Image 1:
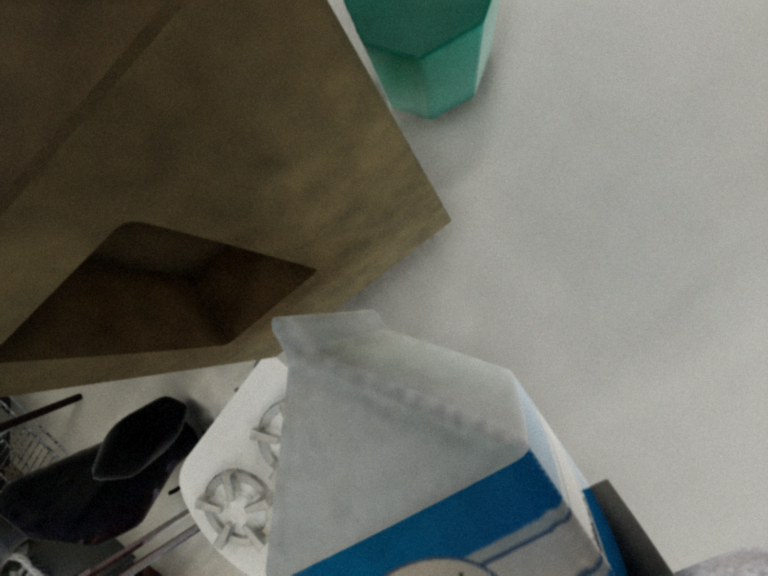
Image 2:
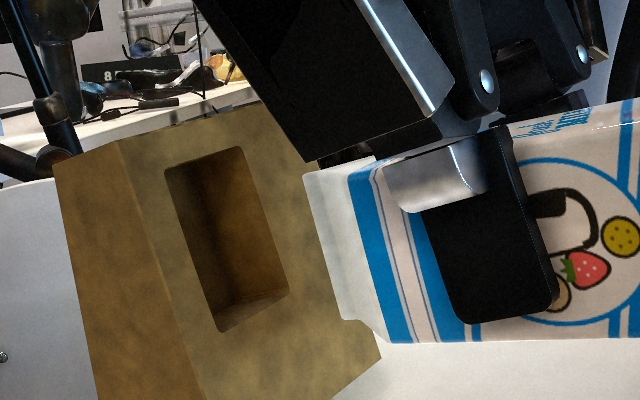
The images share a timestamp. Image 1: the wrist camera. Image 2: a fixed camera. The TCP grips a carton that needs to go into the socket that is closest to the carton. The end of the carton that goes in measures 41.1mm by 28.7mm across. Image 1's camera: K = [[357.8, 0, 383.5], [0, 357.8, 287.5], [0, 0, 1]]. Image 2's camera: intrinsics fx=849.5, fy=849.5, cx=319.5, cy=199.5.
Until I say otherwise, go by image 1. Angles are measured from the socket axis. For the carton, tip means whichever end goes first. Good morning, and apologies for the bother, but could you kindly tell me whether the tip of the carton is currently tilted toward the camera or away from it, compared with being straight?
Toward

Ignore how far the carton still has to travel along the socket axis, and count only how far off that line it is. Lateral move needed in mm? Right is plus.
-20.8 mm

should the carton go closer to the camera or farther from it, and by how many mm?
closer to the camera, 0.7 mm

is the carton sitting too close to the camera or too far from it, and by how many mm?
too far from the camera, 0.7 mm
